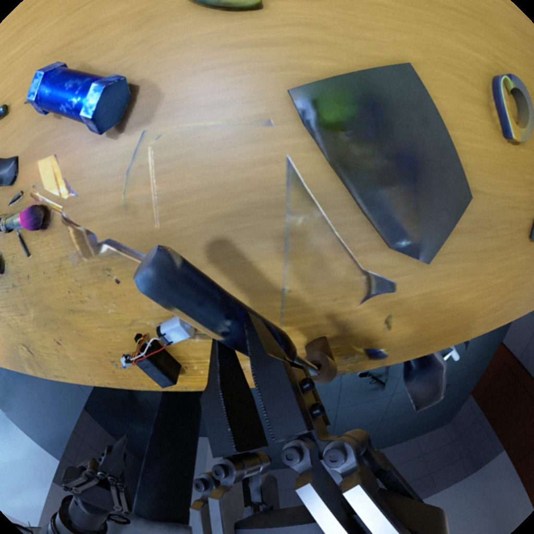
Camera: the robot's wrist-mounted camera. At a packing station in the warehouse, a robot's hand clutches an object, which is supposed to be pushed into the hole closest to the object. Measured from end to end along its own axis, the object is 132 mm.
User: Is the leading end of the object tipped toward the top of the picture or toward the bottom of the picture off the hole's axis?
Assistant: down

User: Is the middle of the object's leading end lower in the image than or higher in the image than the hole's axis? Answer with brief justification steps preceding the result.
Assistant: Leading end at (319, 374), hole at (314, 365)
Gap along the axis ≈ 2.4 mm
Pushed straight in, it lands at (320, 374)
Its miss has a component of 10.1 px toward the bottom of the picture
Scale that way ≈ 1.35 px/mm
Offset = 10.1 / 1.35 = 7.5 mm
=> lower

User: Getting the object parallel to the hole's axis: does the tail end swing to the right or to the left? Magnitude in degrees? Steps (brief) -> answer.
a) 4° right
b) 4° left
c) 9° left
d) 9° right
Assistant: Leading end at (319, 374)
50 mm back along its center line: (276, 349)
If it were straight, that would be at (288, 358)
The difference has a component of 13.5 px to the left
At about 1.72 px/mm, that's 13.5 / 1.72 = 7.8 mm
Its tail end leans asin(7.8 / 50) = 9° that way, so its leading end points to the right
=> d

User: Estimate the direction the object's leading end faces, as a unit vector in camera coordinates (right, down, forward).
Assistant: [0.62, 0.57, 0.54]

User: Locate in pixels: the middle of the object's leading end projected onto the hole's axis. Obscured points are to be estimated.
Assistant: (313, 365)
